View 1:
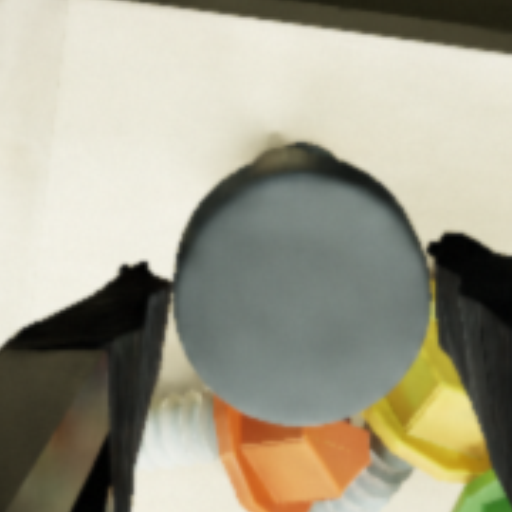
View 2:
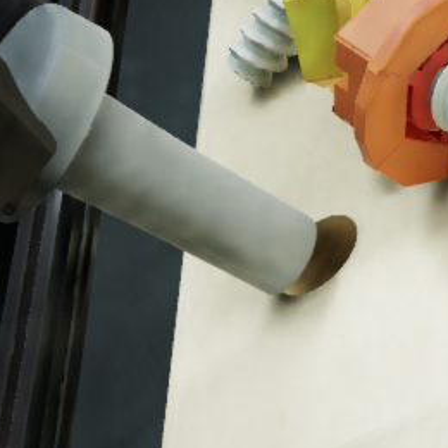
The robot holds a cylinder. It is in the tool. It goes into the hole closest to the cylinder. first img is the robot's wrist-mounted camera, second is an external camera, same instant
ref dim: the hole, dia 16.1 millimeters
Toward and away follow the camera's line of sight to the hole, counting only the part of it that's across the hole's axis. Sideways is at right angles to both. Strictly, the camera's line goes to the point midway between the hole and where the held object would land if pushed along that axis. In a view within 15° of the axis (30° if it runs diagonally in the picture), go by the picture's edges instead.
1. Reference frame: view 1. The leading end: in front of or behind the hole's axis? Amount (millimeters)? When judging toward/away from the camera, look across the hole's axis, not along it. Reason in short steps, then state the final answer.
View 1: leading end at [284, 186], hole at [300, 183]
View 2: leading end at [290, 256], hole at [316, 254]
Let g be the gap along the axis, d the offset away from view 1's camera, and s the offset to the right in view 1
s ≈ -2.8 mm
In view 1 it looks 0.1 mm out along the axis: 0.5 g + 0.86 d + 0.01 s = 0.1
In view 2 it looks 2.7 mm out along the axis: 0.84 g - 0.13 d + 0.52 s = 2.7
Solving: g = 4.6 mm, d = -2.5 mm
So: In front, 2.5 mm
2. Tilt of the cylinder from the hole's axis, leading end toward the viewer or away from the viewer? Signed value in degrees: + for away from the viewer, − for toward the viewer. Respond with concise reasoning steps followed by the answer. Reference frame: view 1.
Leading end at [284, 186]
50 mm back along its center line: [300, 288]
If it were straight, that would be at [304, 384]
The difference has a component of 86.7 px toward the viewer
At about 6.57 px/mm, that's 86.7 / 6.57 = 13.2 mm
Its rear end leans asin(13.2 / 50) = 15° that way, so its leading end points away from the viewer
So: +15
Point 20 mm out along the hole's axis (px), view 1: [308, 247]
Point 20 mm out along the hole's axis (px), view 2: [240, 177]
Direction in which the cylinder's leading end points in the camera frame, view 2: [0.82, 0.43, 0.38]
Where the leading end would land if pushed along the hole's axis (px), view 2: [307, 273]
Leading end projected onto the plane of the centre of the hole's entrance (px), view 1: [283, 173]
